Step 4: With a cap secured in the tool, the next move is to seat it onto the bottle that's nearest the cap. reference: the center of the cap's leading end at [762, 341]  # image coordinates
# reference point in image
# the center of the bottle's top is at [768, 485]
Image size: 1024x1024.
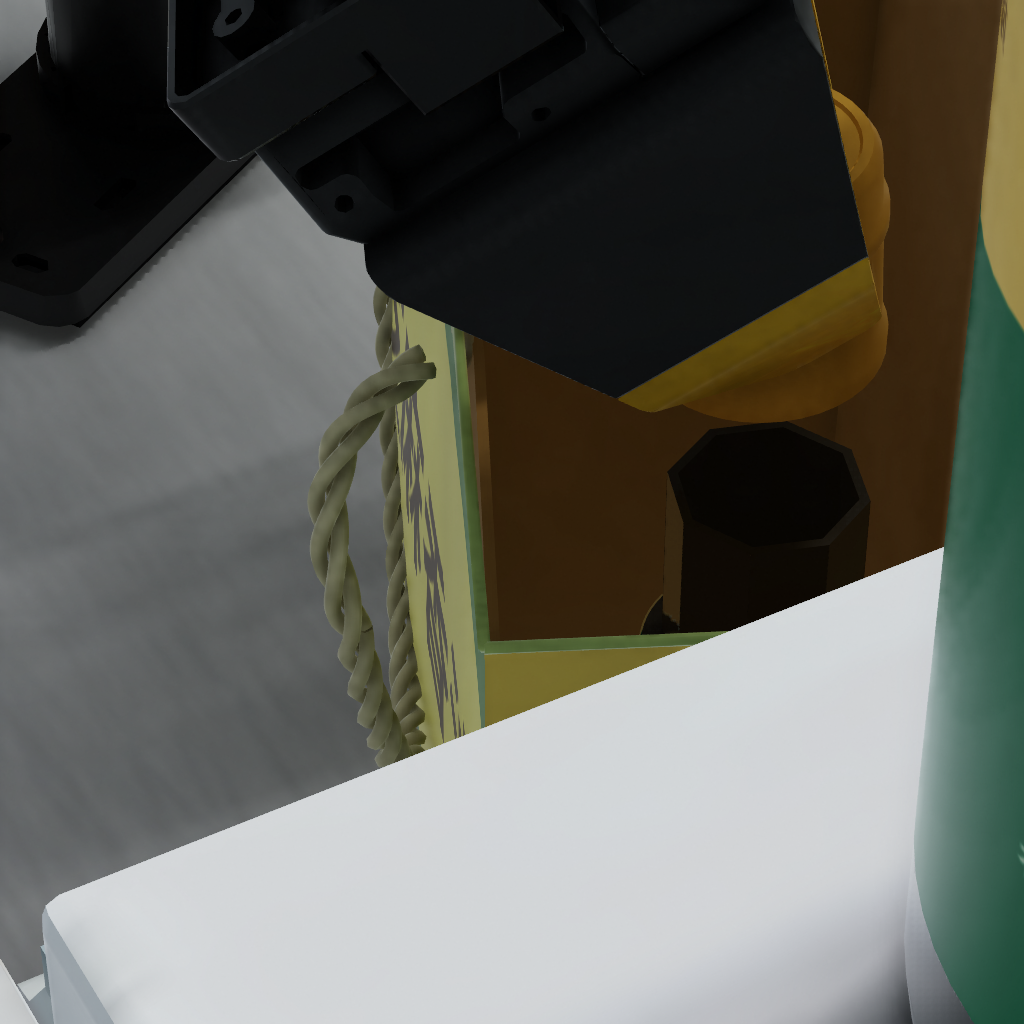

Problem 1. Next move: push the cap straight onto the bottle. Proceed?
No. Swing the cap's tail end 3° right, pivoting on its bottom. Move the cap 2 mm right and 7 mm toward the camera. Then guide it straight on.
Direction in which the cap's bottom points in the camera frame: [0.06, 0.74, 0.68]
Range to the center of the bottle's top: 51.2 cm
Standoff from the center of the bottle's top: 20 mm
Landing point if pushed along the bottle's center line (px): [756, 453]
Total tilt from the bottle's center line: 3°
